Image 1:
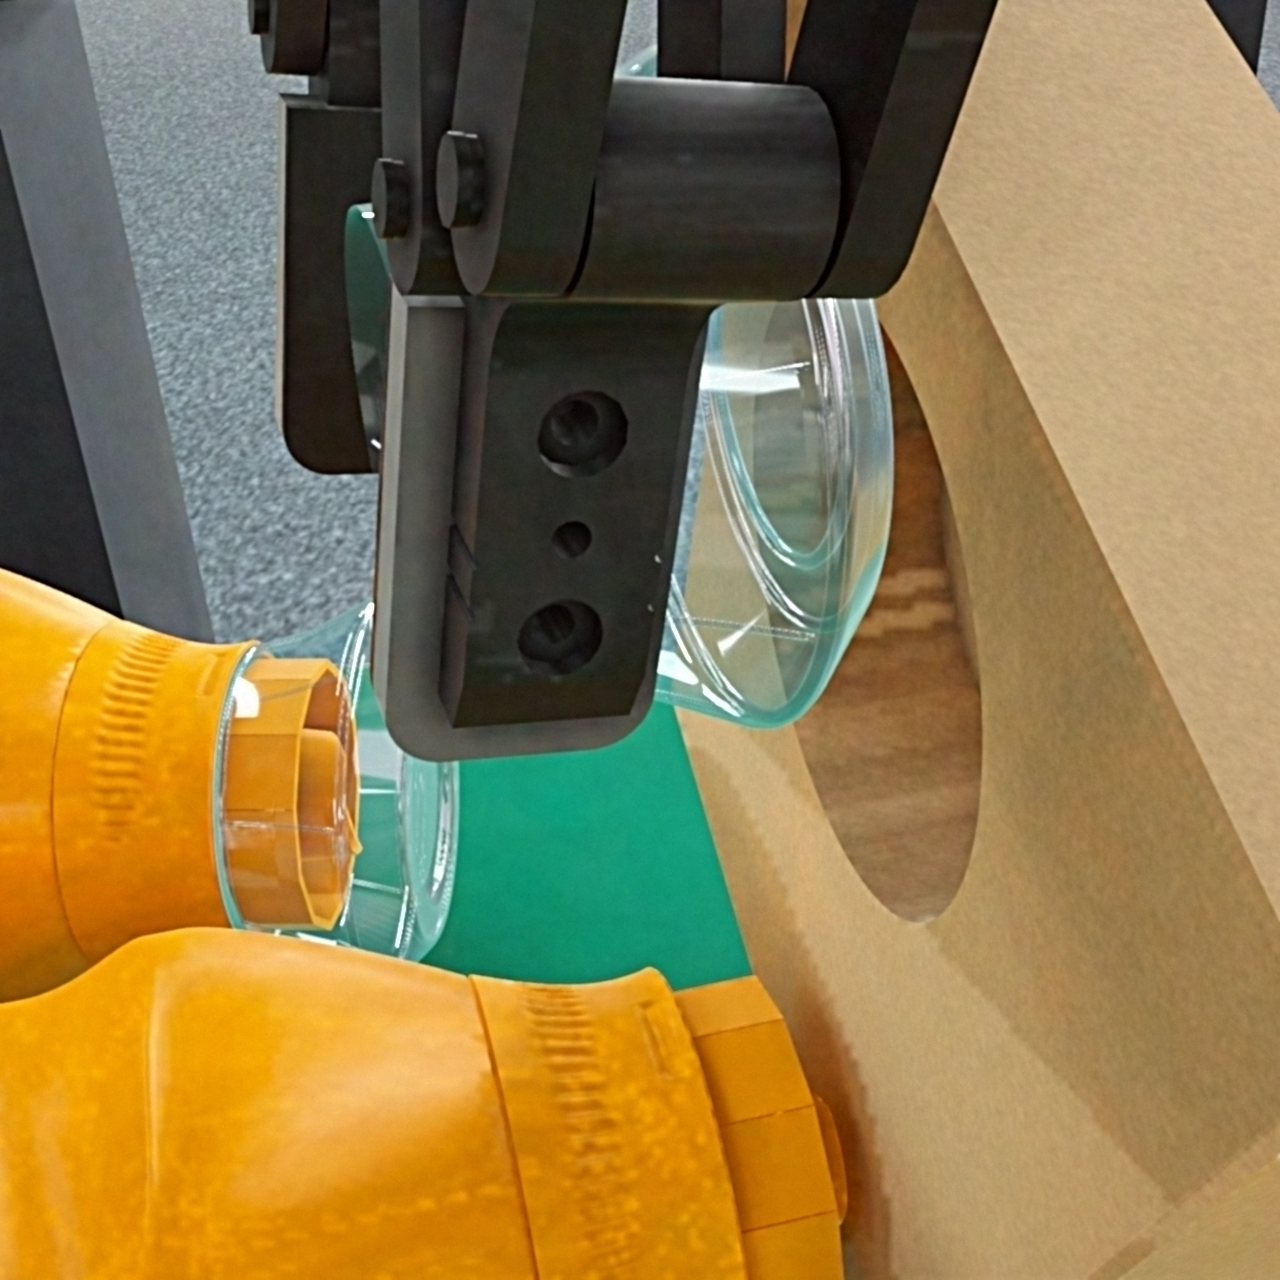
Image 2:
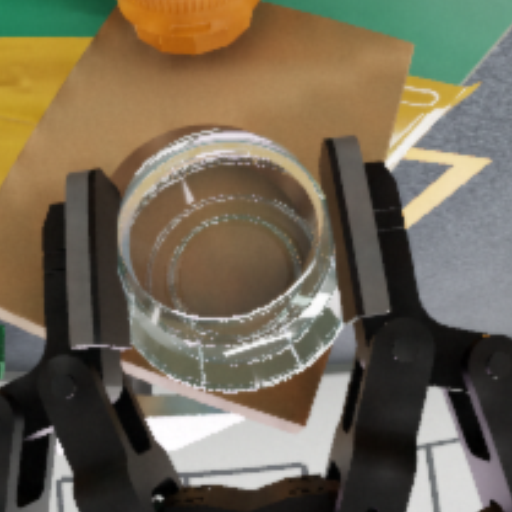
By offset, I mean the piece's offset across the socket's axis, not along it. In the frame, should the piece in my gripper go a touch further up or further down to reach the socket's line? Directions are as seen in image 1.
down
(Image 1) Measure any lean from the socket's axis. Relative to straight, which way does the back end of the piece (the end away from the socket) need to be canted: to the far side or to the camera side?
Far side
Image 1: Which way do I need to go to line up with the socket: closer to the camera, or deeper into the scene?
Deeper into the scene.
